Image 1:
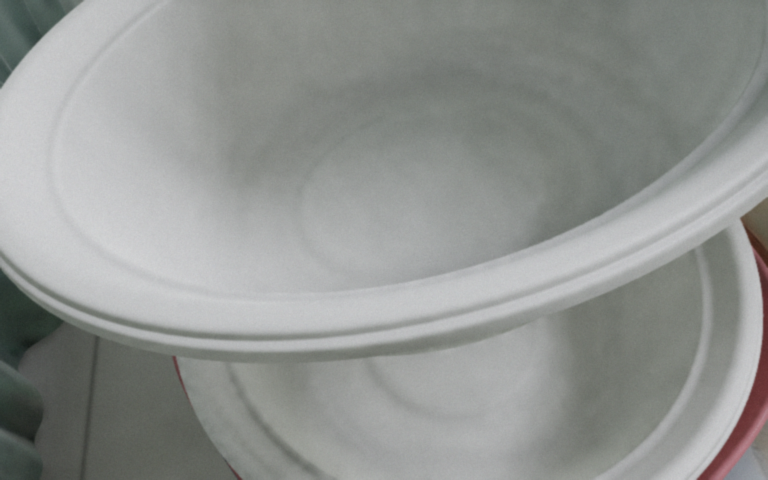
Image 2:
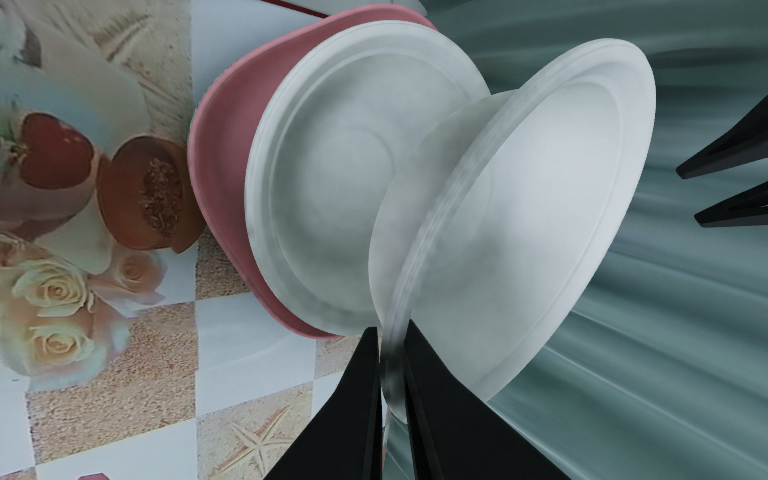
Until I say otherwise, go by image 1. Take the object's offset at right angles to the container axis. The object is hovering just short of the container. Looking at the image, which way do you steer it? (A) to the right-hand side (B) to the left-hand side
A

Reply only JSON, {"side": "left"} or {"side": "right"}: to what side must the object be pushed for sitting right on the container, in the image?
{"side": "right"}

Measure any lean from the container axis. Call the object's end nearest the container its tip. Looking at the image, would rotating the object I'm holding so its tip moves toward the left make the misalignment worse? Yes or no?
No

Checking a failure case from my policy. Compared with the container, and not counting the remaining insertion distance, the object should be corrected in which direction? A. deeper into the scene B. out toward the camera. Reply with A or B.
B

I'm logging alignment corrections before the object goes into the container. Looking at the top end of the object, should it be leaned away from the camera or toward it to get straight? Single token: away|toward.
toward
